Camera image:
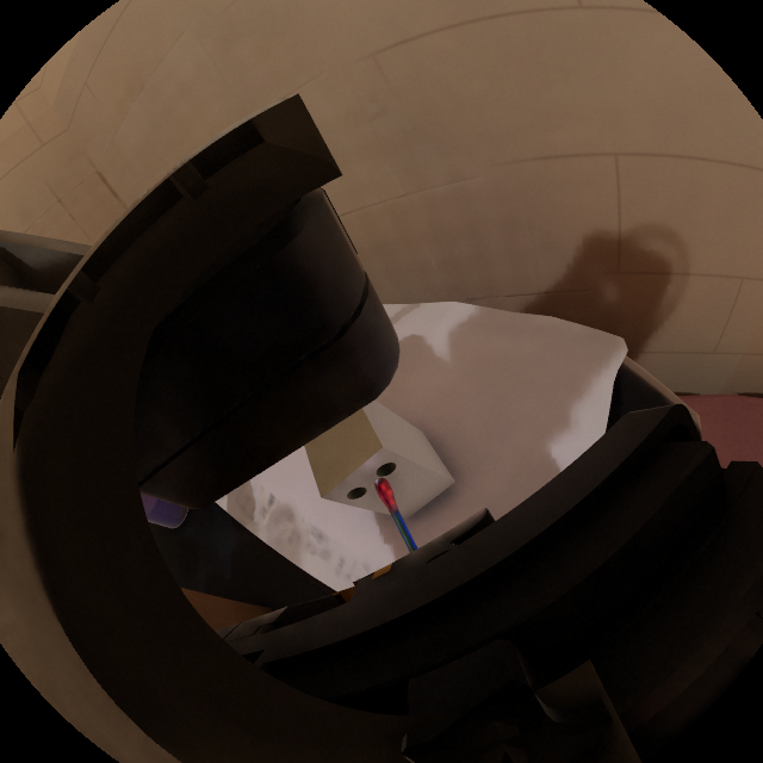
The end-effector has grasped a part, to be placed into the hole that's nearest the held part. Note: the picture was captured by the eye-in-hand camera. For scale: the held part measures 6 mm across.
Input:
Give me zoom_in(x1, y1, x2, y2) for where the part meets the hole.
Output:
zoom_in(320, 440, 440, 560)
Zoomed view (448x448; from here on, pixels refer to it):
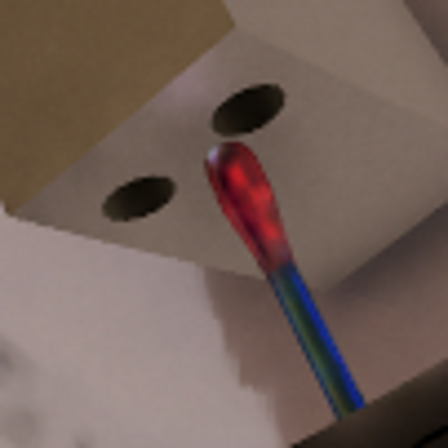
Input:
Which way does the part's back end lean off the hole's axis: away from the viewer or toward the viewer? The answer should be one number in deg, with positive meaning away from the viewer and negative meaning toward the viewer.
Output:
-1
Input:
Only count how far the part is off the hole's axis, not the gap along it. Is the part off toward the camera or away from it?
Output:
toward
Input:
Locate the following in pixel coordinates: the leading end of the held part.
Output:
[221, 146]
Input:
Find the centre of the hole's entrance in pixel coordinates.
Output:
[248, 111]
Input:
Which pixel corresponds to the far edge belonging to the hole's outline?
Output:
[257, 129]
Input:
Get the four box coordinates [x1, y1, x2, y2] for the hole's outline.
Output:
[210, 84, 285, 136]
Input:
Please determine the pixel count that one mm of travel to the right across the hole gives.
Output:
8.5
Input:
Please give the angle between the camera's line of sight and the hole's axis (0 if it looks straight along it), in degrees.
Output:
59°
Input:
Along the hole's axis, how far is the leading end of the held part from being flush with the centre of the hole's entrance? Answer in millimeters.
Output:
4 mm
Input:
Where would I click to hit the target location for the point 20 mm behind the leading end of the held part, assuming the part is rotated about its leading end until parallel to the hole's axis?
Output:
[293, 289]
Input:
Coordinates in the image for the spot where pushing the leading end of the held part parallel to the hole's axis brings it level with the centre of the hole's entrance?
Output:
[208, 118]
